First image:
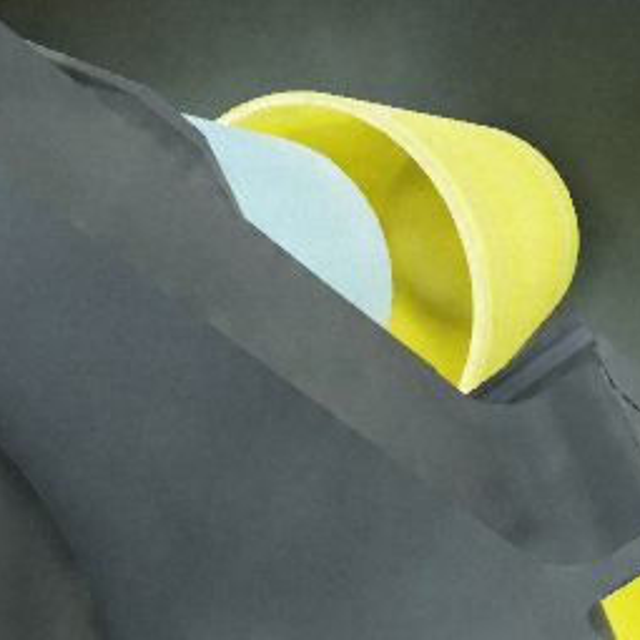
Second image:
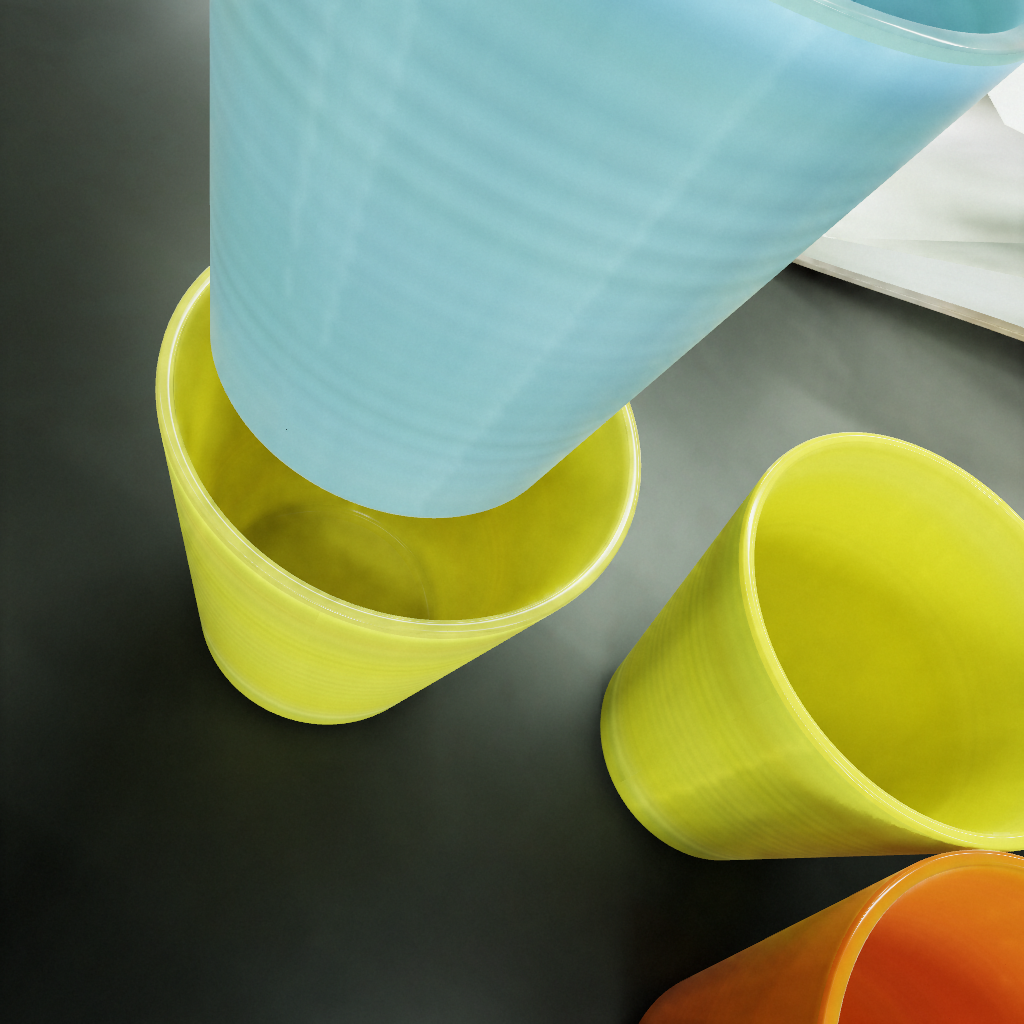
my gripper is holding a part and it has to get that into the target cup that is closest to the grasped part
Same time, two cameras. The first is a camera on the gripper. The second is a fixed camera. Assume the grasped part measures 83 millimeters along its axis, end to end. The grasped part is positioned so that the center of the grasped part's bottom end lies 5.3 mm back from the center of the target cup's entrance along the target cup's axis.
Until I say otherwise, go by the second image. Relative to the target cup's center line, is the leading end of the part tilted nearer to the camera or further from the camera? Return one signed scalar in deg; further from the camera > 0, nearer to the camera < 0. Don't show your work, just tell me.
-4.2

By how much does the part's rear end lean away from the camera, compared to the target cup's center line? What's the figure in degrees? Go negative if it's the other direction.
4.2

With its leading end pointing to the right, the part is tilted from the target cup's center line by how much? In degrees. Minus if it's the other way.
-2.2

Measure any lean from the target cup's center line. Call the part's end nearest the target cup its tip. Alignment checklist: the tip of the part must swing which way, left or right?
right
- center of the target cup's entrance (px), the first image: (301, 289)
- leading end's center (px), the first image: (267, 276)
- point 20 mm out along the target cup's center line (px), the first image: (242, 308)
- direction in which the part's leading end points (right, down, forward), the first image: [0.53, -0.05, 0.85]
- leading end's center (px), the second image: (396, 367)
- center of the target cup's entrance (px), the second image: (420, 402)
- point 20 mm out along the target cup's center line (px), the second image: (458, 320)
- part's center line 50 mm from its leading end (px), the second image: (533, 81)
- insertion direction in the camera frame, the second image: [-0.35, 0.48, 0.81]
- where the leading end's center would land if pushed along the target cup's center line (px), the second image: (387, 387)
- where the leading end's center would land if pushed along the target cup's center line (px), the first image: (282, 271)
